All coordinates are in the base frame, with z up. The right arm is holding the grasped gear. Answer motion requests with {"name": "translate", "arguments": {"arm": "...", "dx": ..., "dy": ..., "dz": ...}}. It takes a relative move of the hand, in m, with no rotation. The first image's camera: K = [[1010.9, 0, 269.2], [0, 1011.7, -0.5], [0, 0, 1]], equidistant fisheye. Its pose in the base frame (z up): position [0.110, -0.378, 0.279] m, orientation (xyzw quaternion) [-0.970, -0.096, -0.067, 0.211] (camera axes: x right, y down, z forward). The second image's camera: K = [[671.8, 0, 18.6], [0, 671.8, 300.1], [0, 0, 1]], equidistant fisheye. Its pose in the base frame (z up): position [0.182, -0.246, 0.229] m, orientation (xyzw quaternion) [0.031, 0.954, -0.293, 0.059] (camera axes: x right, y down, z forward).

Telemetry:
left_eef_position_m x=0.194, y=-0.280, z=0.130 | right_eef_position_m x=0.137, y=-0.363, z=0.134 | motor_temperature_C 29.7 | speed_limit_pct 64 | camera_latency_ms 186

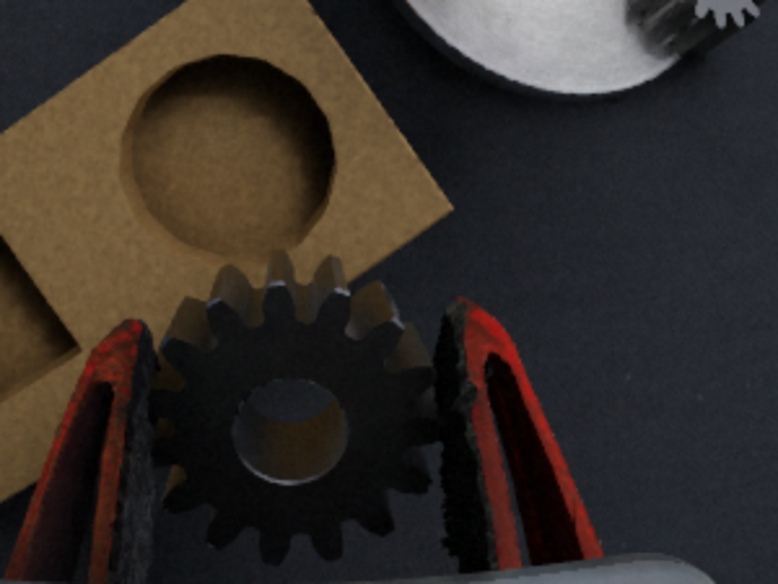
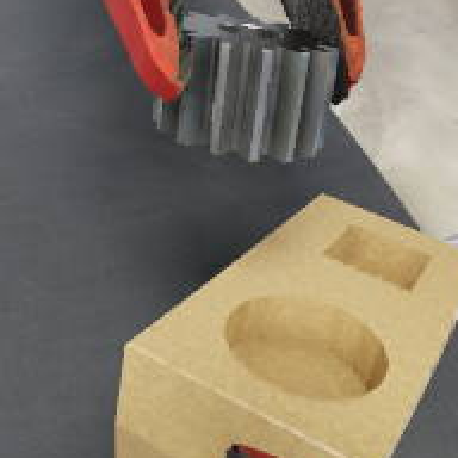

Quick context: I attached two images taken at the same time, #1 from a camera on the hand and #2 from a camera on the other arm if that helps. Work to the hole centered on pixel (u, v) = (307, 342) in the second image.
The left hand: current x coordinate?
0.194

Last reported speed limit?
64%

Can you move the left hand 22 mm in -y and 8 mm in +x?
{"name": "translate", "arguments": {"arm": "left", "dx": 0.008, "dy": -0.022, "dz": 0.000}}

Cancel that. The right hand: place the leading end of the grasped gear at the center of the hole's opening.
{"name": "translate", "arguments": {"arm": "right", "dx": -0.013, "dy": 0.042, "dz": -0.033}}
